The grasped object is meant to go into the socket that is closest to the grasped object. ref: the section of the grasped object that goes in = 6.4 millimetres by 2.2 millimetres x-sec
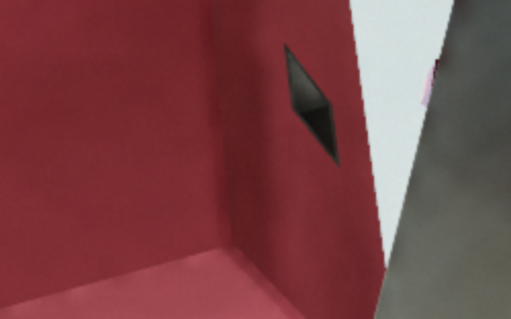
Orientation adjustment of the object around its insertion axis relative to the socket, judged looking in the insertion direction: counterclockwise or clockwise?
counterclockwise
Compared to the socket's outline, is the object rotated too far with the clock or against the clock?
with
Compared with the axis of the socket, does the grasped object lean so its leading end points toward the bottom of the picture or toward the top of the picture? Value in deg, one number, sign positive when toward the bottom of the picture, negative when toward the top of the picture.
0
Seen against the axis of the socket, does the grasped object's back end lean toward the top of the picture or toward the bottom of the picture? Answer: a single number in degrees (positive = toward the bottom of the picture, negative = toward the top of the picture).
0
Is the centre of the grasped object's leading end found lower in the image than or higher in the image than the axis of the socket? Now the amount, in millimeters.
lower, 2 mm
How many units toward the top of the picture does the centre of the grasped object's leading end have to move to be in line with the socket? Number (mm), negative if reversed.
2
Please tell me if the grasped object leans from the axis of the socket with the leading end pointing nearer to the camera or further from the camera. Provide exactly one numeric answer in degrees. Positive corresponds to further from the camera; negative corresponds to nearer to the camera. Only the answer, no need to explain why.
20
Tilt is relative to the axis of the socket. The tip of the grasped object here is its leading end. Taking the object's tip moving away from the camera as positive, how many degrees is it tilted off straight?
20°
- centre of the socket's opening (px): (312, 106)
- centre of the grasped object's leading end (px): (434, 102)
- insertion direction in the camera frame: [-0.96, 0.28, 0.08]
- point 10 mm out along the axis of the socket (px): (444, 69)
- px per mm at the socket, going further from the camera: 3.4
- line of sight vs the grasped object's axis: 59 deg
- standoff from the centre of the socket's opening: 9 mm
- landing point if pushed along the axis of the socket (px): (319, 135)
